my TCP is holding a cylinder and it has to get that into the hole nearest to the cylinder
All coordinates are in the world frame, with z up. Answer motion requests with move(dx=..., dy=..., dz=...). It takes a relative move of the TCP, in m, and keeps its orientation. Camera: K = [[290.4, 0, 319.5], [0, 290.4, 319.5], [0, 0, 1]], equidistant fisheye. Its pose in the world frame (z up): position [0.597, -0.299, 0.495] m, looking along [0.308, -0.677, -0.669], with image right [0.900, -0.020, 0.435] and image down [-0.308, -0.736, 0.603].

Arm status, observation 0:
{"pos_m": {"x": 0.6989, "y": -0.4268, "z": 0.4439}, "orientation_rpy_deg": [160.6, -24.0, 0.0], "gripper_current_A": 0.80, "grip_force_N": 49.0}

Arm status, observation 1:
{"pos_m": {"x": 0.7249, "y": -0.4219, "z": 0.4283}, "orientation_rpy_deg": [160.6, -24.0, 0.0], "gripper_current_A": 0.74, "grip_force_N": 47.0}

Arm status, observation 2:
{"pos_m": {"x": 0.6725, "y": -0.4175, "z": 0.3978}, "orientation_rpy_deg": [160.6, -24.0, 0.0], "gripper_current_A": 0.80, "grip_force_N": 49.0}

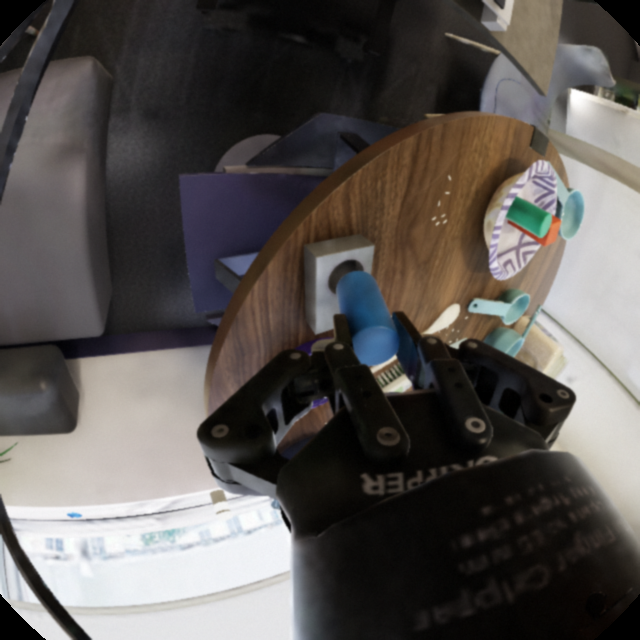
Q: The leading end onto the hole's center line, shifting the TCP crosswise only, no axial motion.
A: move(dx=0.0002, dy=0.0003, dz=0.0000)
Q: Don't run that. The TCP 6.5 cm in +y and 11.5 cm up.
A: move(dx=0.0000, dy=0.0650, dz=0.1150)
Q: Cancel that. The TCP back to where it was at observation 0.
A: move(dx=0.0264, dy=-0.0093, dz=0.0461)
